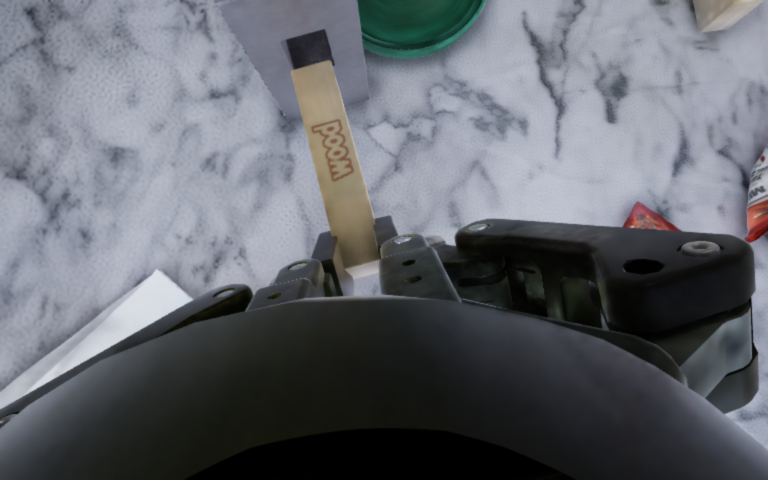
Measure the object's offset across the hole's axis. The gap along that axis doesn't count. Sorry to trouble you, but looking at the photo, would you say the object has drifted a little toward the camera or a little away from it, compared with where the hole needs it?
toward
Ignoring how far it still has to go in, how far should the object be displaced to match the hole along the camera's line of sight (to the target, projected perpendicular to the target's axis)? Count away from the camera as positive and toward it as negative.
+3 mm
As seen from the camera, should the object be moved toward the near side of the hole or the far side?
far
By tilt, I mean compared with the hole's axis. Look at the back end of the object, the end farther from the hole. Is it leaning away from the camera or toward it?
Toward it
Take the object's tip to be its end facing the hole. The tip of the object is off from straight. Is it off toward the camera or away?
away
